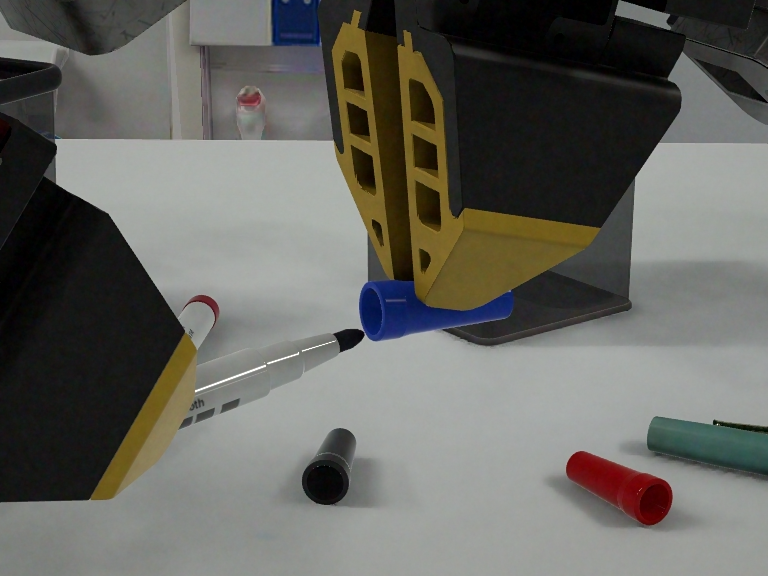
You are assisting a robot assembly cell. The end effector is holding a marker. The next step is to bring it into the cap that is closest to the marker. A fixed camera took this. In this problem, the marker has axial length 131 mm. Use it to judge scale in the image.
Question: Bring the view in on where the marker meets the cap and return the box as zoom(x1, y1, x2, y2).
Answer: zoom(230, 210, 440, 420)
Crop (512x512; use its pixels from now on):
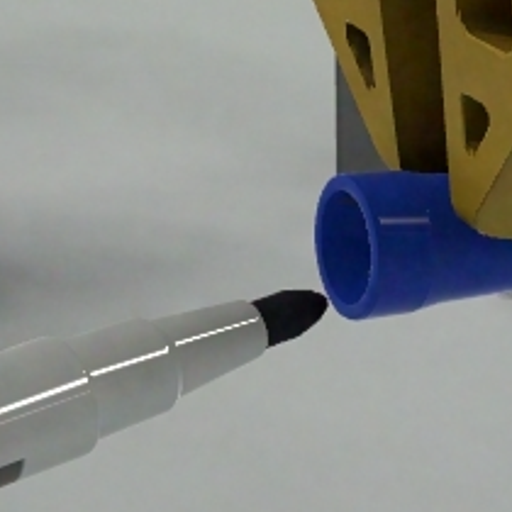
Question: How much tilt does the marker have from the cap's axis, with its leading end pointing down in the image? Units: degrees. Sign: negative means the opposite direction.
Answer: -12
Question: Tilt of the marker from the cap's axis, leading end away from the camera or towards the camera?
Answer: Away
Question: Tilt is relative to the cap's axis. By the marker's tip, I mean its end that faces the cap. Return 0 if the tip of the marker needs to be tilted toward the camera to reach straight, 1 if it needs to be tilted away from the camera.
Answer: 0
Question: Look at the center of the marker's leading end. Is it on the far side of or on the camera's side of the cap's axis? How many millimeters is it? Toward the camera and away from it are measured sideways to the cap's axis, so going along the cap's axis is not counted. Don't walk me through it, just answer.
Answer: Camera's side, 0.3 mm
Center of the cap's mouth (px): (344, 247)
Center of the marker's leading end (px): (325, 300)
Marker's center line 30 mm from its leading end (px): (57, 398)
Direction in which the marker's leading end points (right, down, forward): [0.79, -0.28, 0.54]
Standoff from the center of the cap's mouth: 2.7 mm
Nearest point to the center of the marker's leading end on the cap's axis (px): (318, 250)
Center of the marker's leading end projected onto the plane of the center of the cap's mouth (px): (351, 297)
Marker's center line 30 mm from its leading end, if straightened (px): (25, 333)
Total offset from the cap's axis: 4.8 mm
